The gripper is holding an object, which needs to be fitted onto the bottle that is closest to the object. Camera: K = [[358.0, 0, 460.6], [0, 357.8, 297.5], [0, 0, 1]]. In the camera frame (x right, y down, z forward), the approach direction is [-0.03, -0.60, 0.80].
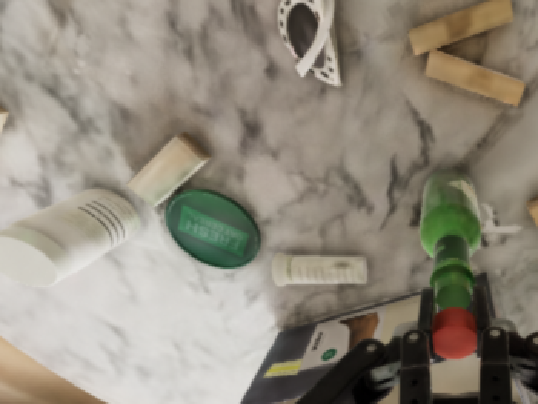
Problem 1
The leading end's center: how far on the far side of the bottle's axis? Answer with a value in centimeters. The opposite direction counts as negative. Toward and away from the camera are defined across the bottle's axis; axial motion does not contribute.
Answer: 0.1
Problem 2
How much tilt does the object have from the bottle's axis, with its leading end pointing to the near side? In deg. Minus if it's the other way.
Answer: -3
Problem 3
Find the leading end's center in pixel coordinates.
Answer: [454, 325]
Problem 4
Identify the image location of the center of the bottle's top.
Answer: [453, 299]
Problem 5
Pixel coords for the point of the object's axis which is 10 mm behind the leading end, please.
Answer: [454, 337]
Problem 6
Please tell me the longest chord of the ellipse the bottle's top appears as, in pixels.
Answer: 35
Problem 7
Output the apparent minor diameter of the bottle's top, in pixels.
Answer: 28
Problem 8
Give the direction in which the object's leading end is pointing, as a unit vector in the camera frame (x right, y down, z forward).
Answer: [-0.03, -0.55, 0.83]
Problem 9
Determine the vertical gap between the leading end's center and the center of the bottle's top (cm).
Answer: 2.2
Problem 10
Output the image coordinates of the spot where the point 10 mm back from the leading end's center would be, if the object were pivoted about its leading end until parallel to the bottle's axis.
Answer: [455, 338]
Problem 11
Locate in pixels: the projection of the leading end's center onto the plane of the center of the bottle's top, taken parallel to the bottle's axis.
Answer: [453, 300]
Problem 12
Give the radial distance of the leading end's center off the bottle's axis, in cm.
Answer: 0.1
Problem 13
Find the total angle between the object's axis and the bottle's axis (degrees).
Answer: 3
